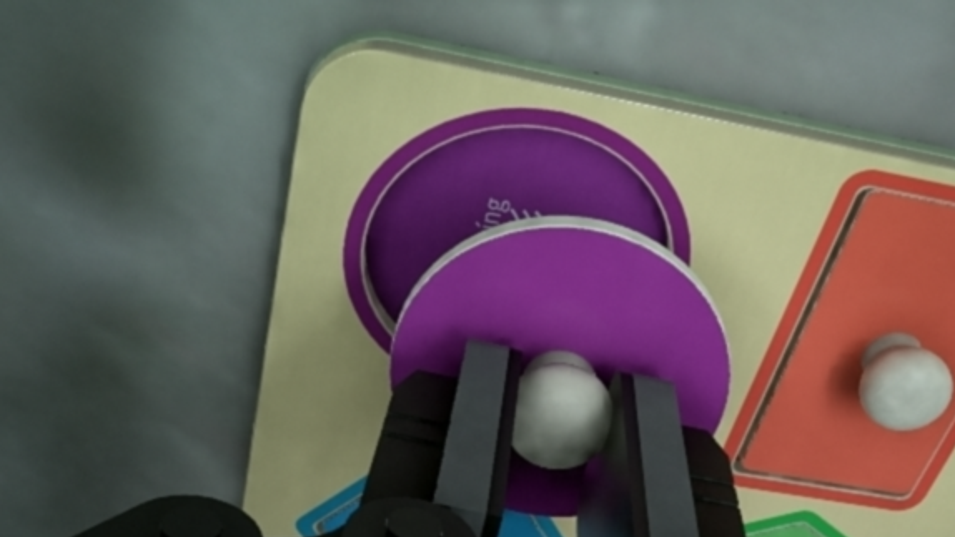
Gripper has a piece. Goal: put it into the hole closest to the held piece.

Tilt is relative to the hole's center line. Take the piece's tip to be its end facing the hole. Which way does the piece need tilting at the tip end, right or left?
Left

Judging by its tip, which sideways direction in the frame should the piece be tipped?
Left

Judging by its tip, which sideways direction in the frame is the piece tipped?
Right

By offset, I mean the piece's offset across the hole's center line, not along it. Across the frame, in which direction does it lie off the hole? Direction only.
right

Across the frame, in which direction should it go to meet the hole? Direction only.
left

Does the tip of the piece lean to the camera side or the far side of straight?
It leans to the far side, by 7°.
